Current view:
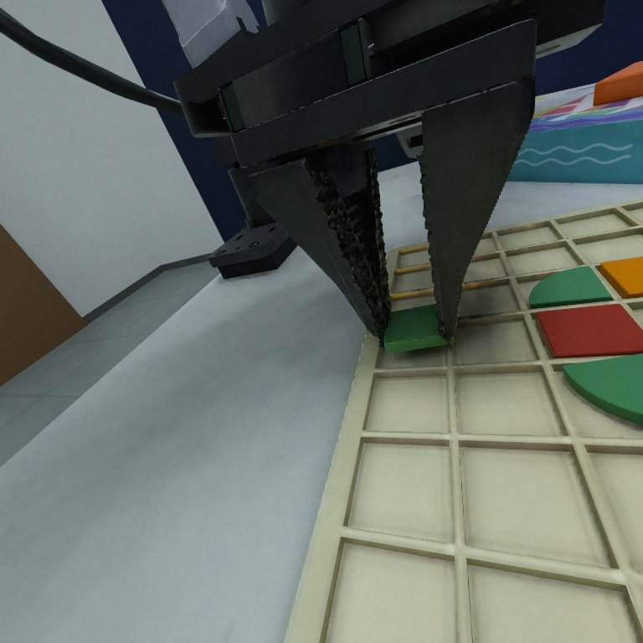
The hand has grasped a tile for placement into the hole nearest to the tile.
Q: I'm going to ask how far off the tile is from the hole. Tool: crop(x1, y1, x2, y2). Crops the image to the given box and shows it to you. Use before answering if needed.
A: crop(350, 250, 510, 410)
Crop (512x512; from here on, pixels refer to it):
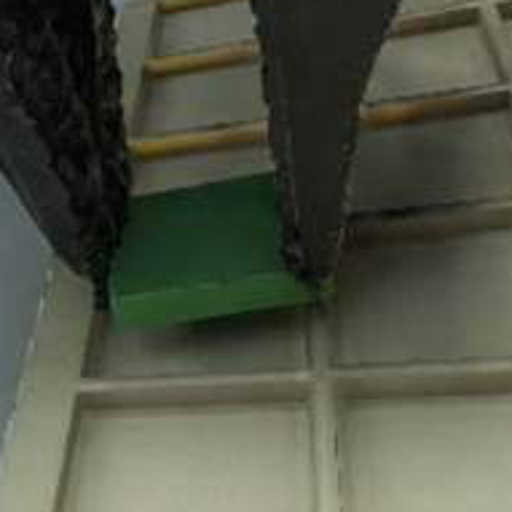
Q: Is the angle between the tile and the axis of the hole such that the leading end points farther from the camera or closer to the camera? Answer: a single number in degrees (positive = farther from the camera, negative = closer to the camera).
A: -4.6
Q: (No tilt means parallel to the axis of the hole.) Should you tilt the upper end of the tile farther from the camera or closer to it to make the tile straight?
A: closer
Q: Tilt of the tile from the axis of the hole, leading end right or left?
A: Left
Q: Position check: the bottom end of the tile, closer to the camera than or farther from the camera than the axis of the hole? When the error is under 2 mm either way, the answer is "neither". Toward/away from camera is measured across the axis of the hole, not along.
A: Farther
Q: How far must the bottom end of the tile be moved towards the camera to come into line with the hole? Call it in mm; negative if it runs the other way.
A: 3.3
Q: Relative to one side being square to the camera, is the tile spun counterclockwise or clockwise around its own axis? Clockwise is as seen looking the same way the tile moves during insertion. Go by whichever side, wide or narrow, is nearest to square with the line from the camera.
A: Counterclockwise
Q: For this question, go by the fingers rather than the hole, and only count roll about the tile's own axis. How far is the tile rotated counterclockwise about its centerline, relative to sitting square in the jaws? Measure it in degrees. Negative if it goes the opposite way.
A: 17.9
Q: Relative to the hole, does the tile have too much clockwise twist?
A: No.
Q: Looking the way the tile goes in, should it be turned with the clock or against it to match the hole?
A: With it
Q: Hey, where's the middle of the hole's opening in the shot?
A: [194, 300]
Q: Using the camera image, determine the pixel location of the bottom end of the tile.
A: [206, 260]
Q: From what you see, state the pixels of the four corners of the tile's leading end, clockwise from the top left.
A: [102, 230], [285, 197], [335, 298], [116, 332]
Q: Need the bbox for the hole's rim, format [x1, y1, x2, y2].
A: [78, 228, 309, 378]
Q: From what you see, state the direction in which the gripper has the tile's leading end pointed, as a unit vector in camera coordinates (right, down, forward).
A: [0.26, 0.85, 0.45]
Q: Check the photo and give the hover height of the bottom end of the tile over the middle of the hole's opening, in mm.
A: 3.6
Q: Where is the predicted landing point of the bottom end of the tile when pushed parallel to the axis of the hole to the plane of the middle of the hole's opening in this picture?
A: [211, 281]
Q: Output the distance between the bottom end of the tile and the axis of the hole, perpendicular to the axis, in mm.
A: 4.2
